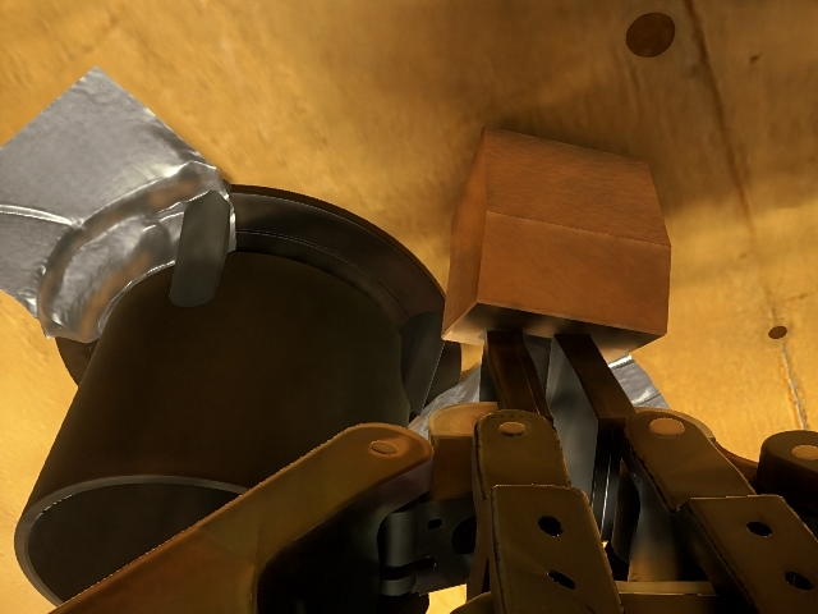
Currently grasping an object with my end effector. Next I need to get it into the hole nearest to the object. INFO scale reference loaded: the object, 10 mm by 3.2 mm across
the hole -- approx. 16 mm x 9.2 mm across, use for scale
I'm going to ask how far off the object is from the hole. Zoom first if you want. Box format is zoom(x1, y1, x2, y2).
zoom(460, 220, 650, 410)
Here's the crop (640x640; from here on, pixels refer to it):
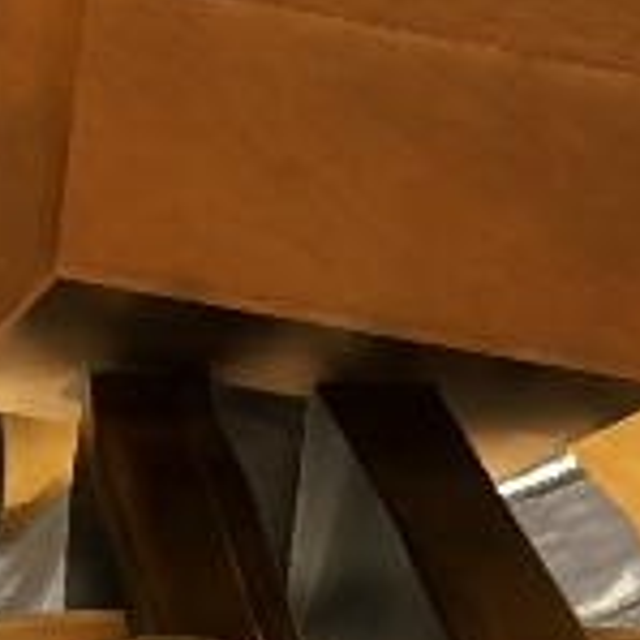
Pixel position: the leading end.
(224, 413)
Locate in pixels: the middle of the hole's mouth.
(216, 404)
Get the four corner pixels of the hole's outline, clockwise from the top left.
(69, 398), (109, 364), (369, 409), (318, 441)
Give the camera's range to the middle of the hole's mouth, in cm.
17.9 cm
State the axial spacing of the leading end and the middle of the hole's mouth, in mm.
0.5 mm
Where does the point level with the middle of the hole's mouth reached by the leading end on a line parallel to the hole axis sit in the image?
(224, 404)
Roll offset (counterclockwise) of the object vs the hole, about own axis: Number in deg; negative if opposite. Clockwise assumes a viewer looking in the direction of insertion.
-5
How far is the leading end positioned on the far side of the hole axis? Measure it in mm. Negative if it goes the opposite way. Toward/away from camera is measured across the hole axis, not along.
0.0
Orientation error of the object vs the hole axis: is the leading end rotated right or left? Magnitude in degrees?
left, 6 degrees
